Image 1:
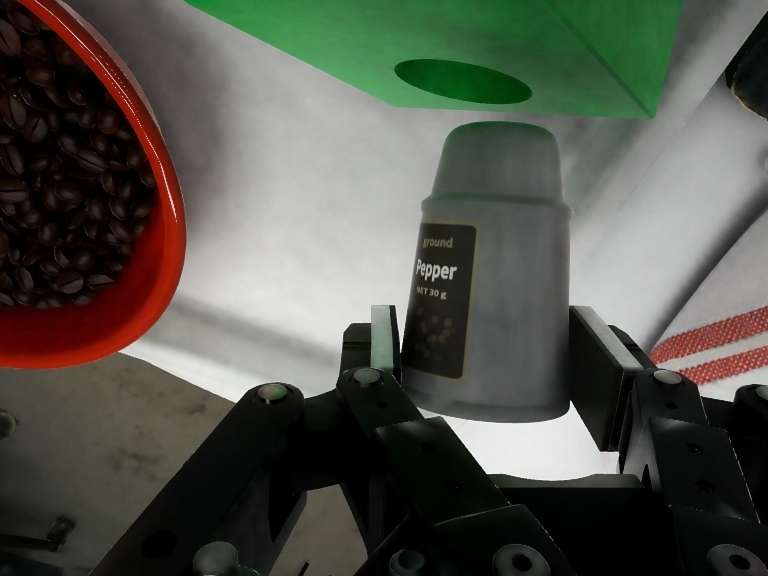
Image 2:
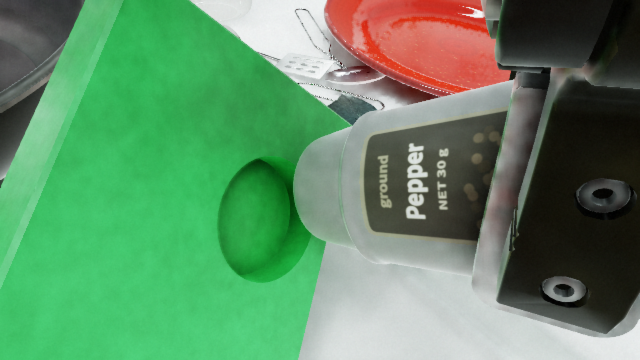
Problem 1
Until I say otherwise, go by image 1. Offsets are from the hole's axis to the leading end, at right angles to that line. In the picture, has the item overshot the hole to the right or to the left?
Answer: It has overshot to the right.
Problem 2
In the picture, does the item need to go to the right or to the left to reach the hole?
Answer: It needs to go to the left.
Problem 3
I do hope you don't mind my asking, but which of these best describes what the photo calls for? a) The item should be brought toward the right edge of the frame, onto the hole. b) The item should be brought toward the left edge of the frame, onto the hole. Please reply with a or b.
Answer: b
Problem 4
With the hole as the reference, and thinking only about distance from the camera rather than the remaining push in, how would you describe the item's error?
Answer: Closer to the camera than the target
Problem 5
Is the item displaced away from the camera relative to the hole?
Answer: No
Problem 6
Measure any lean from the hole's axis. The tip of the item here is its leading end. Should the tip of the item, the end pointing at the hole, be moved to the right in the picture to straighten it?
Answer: Yes
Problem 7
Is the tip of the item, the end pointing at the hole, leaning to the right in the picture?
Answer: No
